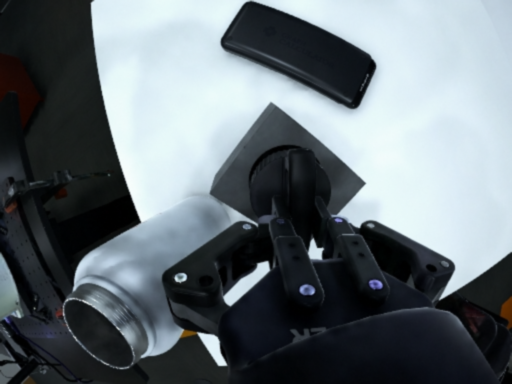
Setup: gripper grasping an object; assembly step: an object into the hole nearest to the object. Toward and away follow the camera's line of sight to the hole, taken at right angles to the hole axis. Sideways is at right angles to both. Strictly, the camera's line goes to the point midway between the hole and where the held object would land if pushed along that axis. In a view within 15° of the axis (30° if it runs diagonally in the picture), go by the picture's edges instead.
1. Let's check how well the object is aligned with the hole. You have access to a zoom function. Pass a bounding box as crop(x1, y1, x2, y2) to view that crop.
crop(190, 90, 340, 240)
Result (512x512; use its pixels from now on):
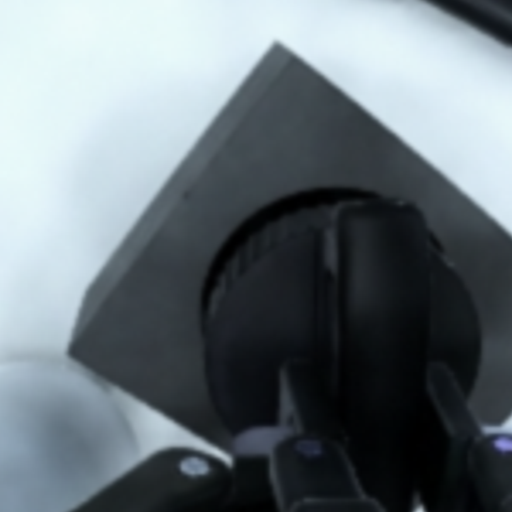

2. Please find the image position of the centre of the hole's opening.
(330, 313)

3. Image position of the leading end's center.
(334, 327)

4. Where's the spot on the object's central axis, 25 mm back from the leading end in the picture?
(348, 367)

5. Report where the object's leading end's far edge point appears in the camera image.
(372, 429)

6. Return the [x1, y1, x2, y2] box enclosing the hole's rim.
[199, 187, 454, 424]

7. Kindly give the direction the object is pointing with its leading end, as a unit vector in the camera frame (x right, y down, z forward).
[-0.01, -0.41, 0.91]

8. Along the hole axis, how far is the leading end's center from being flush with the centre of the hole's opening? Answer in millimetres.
11 mm

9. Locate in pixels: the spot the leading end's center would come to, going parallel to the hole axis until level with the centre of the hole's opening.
(328, 311)

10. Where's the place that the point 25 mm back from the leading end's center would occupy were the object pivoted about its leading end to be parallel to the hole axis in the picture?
(350, 370)

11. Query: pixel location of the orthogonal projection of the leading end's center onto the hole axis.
(336, 329)

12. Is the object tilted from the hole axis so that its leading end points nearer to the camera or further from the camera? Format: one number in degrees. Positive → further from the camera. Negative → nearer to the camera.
2
